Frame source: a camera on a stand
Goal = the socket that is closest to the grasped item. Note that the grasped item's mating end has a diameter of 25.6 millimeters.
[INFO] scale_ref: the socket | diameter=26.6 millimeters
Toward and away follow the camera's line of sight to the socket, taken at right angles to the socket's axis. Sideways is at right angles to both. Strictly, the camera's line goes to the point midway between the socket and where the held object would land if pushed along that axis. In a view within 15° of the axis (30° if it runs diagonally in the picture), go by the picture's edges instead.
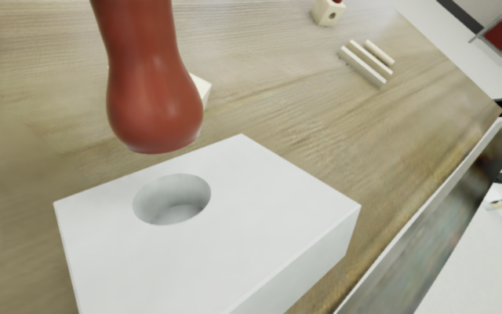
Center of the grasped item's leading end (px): (163, 136)
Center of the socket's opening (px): (172, 196)
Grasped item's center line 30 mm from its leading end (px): (137, 24)
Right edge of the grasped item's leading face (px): (200, 129)
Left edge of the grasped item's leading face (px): (123, 143)
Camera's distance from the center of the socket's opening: 9.4 cm
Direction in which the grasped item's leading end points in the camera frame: [0.02, 0.84, 0.54]
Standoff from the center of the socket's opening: 23.7 mm
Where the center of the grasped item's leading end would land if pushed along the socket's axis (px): (175, 196)
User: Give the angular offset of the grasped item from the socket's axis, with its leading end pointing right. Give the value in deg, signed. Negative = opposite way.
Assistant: 1
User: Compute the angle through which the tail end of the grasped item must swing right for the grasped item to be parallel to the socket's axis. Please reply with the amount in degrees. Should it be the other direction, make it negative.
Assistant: 1
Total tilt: 1 degree
